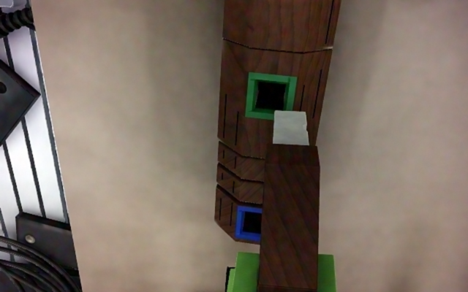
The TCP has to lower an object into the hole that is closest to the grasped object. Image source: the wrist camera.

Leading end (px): (289, 120)
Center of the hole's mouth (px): (270, 97)
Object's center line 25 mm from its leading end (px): (289, 153)
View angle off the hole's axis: 19 deg
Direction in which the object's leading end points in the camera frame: [0.11, -0.51, 0.85]
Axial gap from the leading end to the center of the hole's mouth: 0.0177 m
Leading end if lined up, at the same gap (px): (268, 111)
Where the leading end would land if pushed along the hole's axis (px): (289, 105)
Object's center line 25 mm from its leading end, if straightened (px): (288, 147)
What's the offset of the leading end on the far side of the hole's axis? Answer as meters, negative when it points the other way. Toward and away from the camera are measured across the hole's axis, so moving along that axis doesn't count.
0.0032
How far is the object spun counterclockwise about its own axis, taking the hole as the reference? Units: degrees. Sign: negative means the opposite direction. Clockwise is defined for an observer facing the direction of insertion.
4
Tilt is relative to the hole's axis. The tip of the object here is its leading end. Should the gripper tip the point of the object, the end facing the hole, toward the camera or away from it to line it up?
Away from it
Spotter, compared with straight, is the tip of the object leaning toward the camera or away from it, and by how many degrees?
Toward the camera, 5°
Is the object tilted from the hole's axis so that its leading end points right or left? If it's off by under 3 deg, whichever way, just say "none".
none
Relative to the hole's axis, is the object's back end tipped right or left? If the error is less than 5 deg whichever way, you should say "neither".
neither
